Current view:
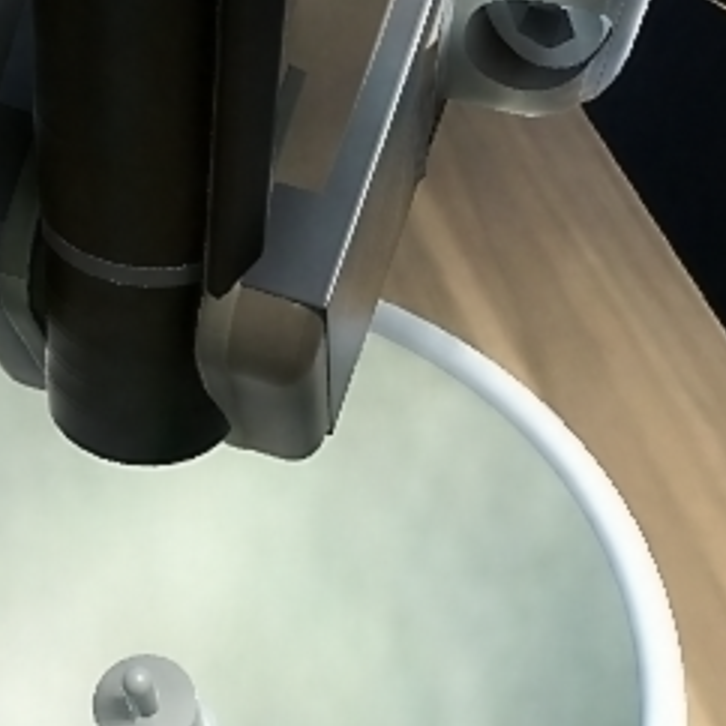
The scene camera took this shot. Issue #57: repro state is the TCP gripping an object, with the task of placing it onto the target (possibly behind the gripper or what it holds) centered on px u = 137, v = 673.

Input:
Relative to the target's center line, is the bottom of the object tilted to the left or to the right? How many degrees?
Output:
Left, 1°
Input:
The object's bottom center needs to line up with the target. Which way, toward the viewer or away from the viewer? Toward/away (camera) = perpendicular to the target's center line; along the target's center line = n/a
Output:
Toward
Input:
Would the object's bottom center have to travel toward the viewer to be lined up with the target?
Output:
Yes
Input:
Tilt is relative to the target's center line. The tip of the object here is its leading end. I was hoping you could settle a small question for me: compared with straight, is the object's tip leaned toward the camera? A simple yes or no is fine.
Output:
Yes
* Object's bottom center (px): (143, 400)
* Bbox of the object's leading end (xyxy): [47, 338, 237, 467]
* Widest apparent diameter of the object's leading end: 190 px
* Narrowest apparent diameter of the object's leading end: 128 px
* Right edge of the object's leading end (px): (238, 404)
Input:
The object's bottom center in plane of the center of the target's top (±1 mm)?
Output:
No
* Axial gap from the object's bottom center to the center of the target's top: 26.4 mm
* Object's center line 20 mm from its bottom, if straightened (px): (144, 112)
